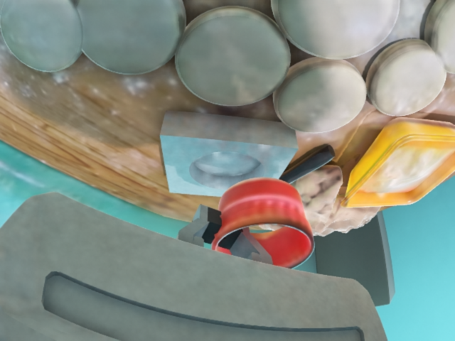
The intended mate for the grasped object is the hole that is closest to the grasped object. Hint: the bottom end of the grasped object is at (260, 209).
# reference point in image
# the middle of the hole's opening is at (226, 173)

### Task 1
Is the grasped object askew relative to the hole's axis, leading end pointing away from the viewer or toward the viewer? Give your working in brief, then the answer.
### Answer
If it were straight, the grasped object would be seen about 69° from end-on
It's seen about 48° from end-on
Its back end leans 69 - 48 = 21° toward the viewer, so its leading end points away from the viewer
=> Away
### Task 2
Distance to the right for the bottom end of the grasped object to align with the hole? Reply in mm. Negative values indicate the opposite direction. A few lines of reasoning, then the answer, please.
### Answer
Leading end at (260, 209), hole at (226, 173)
Gap along the axis ≈ 41.9 mm
Pushed straight in, it lands at (258, 163)
Its miss has a component of 31.5 px to the right
Scale that way ≈ 1.12 px/mm
Offset = 31.5 / 1.12 = 28.1 mm
=> -28.1
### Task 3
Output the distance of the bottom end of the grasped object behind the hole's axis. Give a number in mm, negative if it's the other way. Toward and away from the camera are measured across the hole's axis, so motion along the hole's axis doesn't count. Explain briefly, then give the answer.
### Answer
Leading end at (260, 209), hole at (226, 173)
Gap along the axis ≈ 41.9 mm
Pushed straight in, it lands at (258, 163)
Its miss has a component of 9.0 px toward the viewer
Scale that way ≈ 0.58 px/mm
Offset = 9.0 / 0.58 = 15.5 mm
=> -15.5
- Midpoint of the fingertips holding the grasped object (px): (219, 217)
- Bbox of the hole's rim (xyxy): [189, 151, 264, 189]
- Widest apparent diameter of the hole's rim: 76 px
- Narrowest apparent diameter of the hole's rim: 38 px
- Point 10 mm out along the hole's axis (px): (226, 182)
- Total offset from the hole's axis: 32.1 mm
